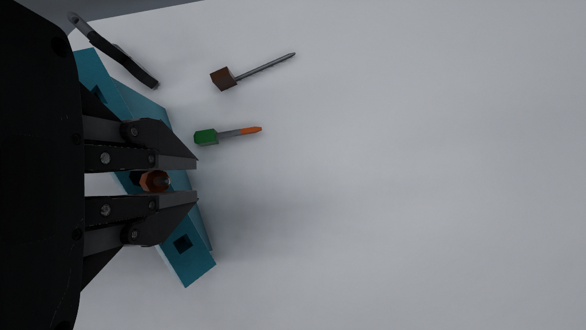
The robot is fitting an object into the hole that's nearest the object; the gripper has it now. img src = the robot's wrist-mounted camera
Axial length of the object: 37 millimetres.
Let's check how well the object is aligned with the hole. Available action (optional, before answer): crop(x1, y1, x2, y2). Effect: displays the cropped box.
crop(90, 130, 190, 230)
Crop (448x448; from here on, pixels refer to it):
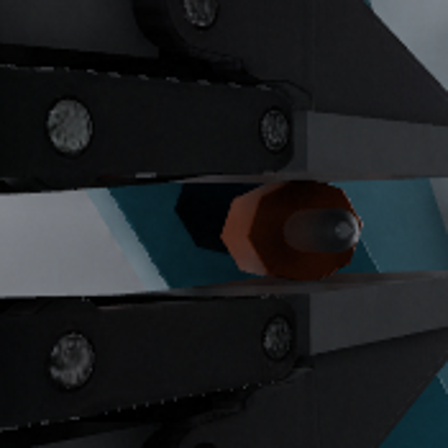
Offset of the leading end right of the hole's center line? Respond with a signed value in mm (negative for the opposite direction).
+2.1
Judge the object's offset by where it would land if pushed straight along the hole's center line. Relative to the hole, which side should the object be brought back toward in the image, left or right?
Left
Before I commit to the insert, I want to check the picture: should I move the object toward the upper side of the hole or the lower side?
Move it toward the upper side in the picture.
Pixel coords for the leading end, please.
(275, 230)
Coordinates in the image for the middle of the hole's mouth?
(236, 203)
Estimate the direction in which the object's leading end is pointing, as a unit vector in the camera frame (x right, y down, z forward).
[-0.61, 0.05, 0.79]
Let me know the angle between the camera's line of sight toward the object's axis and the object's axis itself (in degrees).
11°
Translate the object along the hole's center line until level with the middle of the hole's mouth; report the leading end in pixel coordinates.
(252, 230)
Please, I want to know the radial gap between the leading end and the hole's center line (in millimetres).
4.4 mm
